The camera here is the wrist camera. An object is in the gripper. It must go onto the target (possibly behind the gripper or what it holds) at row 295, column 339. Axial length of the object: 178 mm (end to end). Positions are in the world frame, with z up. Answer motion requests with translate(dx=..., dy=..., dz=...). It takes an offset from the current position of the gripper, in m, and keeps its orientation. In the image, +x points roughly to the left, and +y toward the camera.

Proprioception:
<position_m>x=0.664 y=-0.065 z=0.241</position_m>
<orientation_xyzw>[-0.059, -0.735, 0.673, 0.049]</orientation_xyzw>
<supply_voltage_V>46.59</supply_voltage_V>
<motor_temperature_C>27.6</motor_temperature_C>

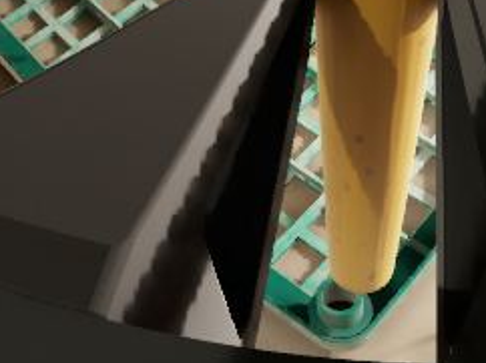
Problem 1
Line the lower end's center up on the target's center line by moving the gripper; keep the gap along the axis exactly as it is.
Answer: translate(dx=0.007, dy=0.001, dz=0.000)

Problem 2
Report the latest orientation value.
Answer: [-0.059, -0.735, 0.673, 0.049]
